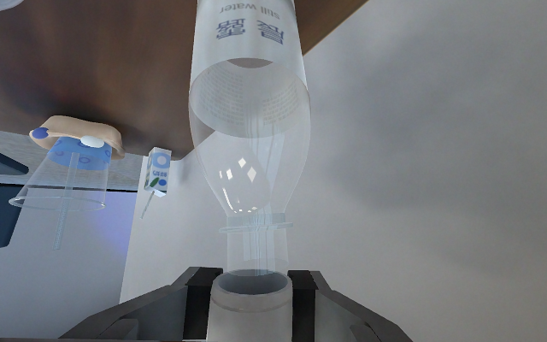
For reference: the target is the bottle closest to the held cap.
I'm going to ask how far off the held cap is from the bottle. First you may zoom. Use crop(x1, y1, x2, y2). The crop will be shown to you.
crop(170, 152, 360, 342)
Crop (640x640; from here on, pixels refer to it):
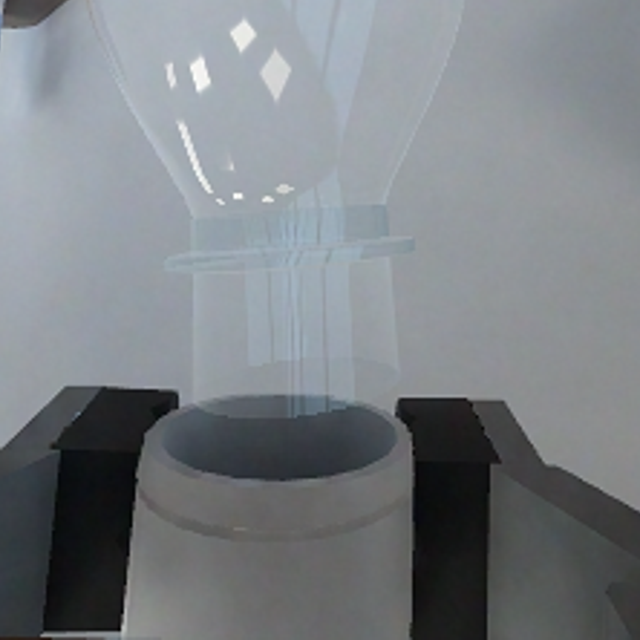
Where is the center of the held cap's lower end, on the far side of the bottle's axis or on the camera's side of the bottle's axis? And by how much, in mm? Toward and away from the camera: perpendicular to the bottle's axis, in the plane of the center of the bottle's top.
Hard to tell from this view: somewhere between 22.0 mm to the camera's side and 4.0 mm to the far side. A closer look or another angle would help.
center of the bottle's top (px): [293, 262]
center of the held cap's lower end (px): [281, 429]
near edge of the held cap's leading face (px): [280, 490]
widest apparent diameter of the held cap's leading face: 272 px
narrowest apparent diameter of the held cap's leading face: 98 px
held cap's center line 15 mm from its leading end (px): [272, 585]
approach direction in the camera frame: [-0.07, -0.96, 0.28]
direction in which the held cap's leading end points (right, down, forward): [0.03, -0.96, 0.29]
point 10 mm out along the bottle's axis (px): [296, 343]
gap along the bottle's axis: 18.3 mm
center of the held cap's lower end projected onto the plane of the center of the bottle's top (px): [276, 265]
